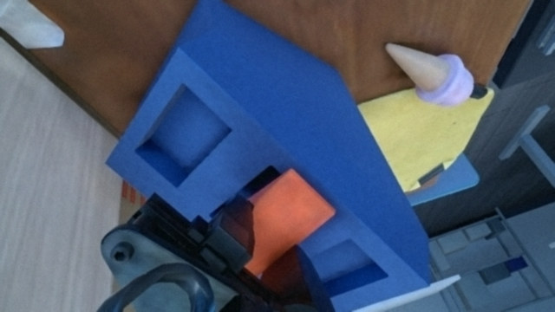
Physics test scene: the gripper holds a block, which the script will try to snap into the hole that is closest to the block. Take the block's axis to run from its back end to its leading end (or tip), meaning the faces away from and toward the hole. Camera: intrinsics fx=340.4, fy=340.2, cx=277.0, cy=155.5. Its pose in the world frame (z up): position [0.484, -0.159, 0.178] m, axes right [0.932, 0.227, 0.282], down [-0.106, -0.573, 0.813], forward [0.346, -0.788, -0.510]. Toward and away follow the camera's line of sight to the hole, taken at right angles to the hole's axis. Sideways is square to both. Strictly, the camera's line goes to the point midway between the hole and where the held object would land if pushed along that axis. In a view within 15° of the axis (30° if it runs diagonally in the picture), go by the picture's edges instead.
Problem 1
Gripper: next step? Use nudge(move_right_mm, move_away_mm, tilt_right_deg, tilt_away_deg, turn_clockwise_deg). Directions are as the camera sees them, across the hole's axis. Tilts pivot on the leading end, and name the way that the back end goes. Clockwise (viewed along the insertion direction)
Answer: nudge(-8.6, 10.8, 1, -5, 0)
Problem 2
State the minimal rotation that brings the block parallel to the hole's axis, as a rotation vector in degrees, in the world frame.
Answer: [-3, 1, -3]
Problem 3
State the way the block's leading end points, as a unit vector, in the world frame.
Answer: [0.65, -0.16, -0.75]
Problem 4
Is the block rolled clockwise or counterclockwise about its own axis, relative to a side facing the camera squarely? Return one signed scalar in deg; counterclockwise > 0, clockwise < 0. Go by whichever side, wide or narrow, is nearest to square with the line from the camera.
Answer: -21
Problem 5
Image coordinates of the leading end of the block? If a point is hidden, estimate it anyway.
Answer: (276, 212)
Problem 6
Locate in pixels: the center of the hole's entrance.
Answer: (257, 211)
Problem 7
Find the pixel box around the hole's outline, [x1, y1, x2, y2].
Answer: [208, 164, 316, 249]
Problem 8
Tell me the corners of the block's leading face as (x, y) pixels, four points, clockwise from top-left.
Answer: (225, 213), (291, 167), (337, 209), (265, 246)
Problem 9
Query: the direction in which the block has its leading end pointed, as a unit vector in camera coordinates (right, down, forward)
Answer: [0.35, -0.58, 0.73]
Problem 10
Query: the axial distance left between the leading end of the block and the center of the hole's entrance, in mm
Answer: 4.1
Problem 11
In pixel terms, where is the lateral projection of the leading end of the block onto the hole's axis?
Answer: (255, 216)
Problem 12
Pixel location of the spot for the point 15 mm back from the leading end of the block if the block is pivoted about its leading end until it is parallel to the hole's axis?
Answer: (266, 233)
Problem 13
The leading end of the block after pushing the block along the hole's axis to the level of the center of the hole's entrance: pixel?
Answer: (279, 206)
